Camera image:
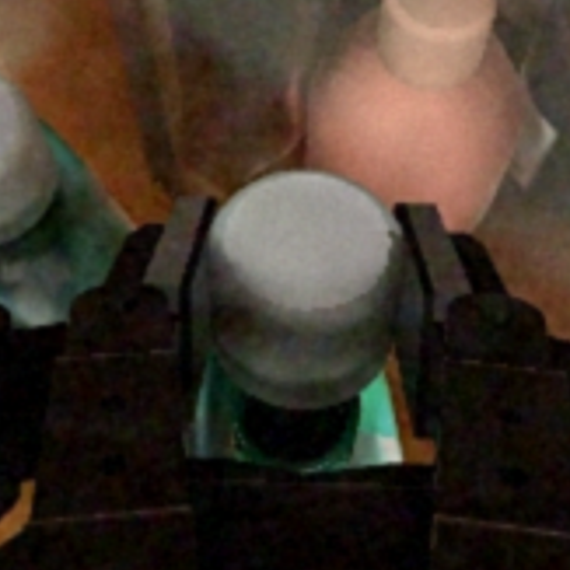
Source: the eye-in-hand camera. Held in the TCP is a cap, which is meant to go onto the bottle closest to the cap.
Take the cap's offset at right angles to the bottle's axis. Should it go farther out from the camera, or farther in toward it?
Farther in toward the camera, 12.1 mm.
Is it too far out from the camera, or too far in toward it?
Too far out from the camera, 12.1 mm.
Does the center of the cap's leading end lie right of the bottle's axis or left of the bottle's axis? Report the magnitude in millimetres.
Right, 0.3 mm
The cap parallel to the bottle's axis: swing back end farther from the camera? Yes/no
No
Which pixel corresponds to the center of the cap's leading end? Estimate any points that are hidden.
(302, 323)
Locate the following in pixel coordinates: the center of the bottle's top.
(295, 406)
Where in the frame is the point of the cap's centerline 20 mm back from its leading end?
(306, 253)
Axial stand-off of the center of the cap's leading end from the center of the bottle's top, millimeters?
Unclear from nearly end-on: about 0 to 14 mm. A look from the side would settle it.
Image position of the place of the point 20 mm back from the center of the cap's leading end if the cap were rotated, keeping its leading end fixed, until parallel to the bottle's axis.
(305, 280)
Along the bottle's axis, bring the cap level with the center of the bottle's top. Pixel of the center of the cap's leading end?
(301, 335)
